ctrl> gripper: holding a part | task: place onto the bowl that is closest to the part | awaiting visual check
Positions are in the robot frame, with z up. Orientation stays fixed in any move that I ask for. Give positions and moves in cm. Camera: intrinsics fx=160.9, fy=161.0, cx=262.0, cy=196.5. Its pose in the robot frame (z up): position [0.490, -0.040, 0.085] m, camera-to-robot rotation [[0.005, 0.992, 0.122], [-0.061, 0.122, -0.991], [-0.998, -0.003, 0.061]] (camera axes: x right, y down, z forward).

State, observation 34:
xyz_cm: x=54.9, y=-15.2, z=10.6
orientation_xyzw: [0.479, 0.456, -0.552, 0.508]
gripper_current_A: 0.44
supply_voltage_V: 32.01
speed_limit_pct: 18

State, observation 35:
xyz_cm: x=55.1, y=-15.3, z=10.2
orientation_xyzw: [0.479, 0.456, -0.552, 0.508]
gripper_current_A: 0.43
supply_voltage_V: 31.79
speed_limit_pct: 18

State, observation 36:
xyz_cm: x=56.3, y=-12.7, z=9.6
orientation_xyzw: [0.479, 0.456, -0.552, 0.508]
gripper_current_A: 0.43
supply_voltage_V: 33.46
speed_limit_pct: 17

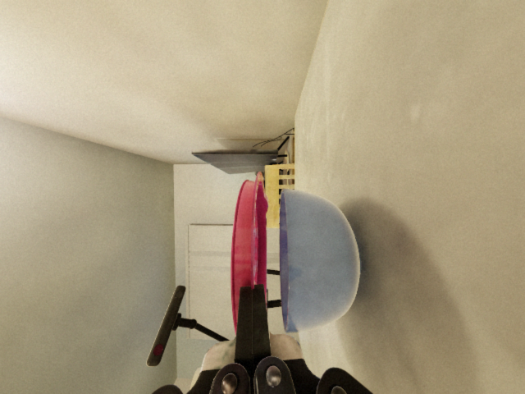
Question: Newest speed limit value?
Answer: 17%

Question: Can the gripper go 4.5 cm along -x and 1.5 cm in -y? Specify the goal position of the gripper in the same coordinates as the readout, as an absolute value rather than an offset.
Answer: x=51.8, y=-14.2, z=9.6

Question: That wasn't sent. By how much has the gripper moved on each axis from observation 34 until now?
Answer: x=1.4, y=2.5, z=-1.0

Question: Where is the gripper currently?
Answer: x=56.3, y=-12.7, z=9.6
